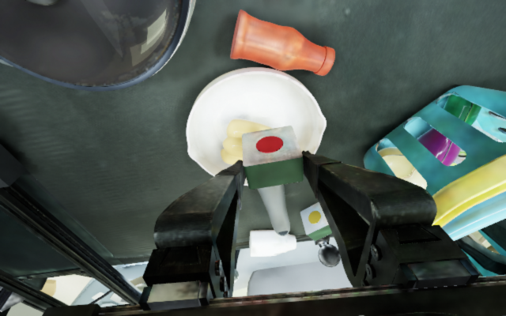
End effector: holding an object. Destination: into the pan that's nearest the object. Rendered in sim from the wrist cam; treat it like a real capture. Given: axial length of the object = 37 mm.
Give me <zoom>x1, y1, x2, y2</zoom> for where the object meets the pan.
<zoom>110, 0, 410, 300</zoom>
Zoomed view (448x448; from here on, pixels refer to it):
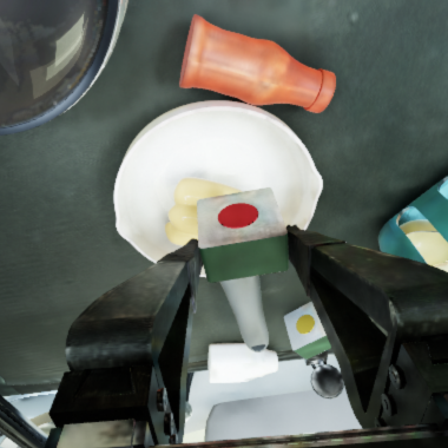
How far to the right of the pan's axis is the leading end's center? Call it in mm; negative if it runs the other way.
10
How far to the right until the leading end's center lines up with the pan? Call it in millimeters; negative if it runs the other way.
-10
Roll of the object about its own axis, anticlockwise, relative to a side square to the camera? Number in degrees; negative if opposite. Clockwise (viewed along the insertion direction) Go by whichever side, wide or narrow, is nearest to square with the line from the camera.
-2
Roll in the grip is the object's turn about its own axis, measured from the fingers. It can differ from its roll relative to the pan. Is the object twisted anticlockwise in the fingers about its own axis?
yes
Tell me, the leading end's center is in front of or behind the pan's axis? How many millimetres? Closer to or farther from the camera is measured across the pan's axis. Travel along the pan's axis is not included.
in front, 12 mm
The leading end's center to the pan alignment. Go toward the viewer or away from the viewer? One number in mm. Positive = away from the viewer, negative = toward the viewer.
12
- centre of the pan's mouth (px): (217, 207)
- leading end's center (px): (236, 210)
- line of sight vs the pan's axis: 35°
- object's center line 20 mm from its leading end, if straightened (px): (241, 235)
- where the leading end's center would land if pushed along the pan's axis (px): (231, 187)
